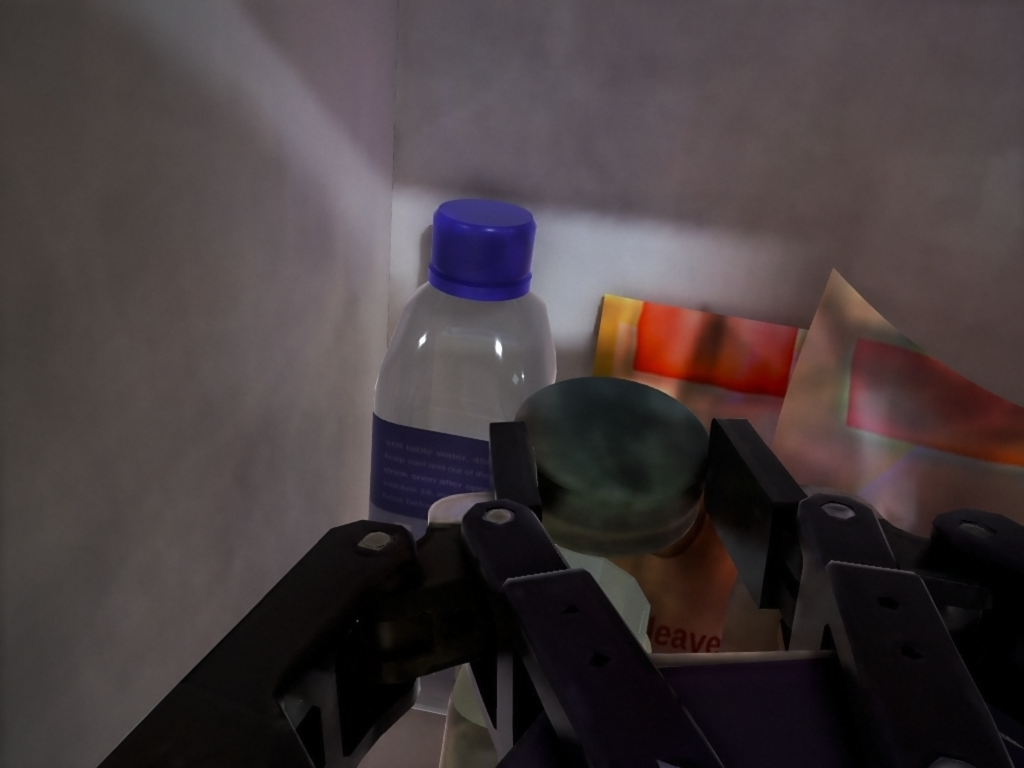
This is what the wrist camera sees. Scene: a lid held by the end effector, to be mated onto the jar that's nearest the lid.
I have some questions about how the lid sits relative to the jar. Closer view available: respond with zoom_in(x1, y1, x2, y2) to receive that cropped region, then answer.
zoom_in(300, 318, 750, 768)
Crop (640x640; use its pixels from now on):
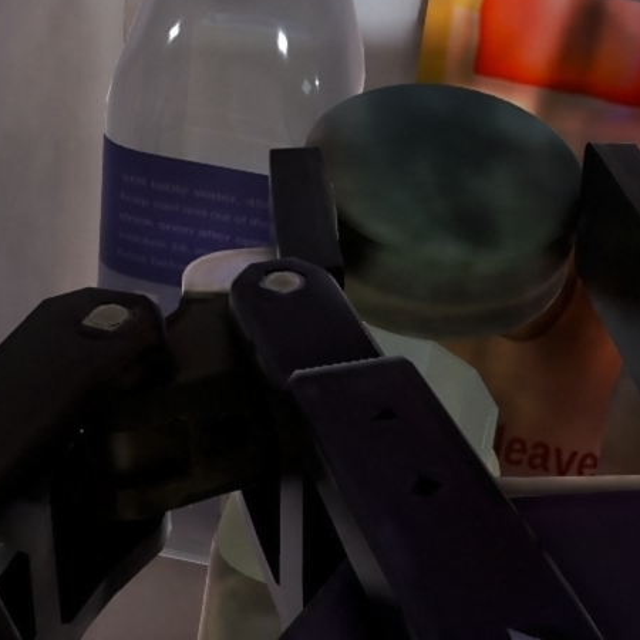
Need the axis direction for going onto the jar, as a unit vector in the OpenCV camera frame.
[-0.10, 0.88, 0.46]
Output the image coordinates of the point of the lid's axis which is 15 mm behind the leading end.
(442, 164)
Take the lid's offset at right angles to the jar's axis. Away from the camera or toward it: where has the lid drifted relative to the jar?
Away from it
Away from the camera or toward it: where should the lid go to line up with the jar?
Toward it
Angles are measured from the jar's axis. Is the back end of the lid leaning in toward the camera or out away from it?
toward
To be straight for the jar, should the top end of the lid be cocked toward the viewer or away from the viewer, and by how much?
Away from the viewer, 7°
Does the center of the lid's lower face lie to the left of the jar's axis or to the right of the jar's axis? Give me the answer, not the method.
Right
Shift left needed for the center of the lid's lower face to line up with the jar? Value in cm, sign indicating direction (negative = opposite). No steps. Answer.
0.2
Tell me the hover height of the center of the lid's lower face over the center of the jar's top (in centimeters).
3.2 cm
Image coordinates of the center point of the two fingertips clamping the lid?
(446, 206)
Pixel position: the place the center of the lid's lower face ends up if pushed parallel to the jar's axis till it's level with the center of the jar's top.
(401, 389)
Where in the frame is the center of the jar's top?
(384, 400)
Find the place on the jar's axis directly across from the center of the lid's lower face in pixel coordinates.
(412, 247)
